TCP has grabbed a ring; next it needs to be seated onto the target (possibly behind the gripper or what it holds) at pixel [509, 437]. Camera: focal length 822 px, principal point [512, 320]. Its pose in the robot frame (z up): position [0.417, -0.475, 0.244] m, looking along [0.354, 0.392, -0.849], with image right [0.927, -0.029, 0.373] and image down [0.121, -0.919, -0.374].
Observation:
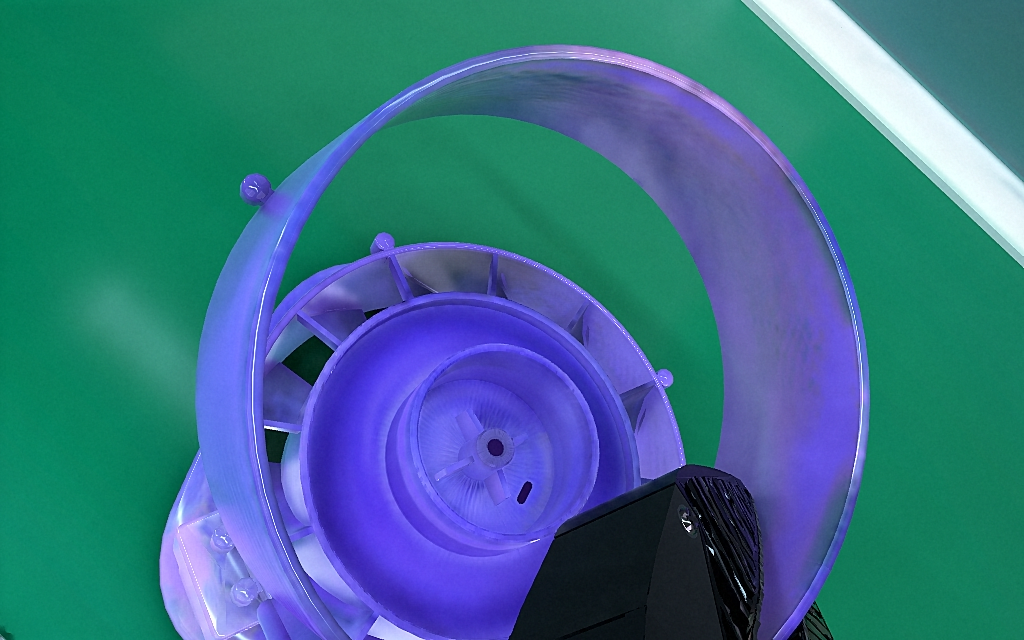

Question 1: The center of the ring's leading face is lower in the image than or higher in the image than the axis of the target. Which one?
Higher
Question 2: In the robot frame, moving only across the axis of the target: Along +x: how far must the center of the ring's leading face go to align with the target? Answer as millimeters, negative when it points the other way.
10.1
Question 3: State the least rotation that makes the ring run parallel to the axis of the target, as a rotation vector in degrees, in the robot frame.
[-18, -2, 0]
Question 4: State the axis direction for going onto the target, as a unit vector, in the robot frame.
[0.00, 0.00, -1.00]
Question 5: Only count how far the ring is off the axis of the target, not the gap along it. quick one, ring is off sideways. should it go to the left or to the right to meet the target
to the right
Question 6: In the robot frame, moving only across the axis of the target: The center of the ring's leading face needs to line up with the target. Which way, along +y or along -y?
-y
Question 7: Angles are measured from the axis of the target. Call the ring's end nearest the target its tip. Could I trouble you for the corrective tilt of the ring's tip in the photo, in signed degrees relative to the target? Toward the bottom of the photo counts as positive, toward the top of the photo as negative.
+18°
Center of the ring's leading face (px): [499, 385]
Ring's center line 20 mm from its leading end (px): [537, 386]
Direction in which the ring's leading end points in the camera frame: [-0.40, 0.06, 0.91]
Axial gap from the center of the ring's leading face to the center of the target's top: 19.9 mm
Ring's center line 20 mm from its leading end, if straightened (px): [534, 355]
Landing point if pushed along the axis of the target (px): [469, 410]
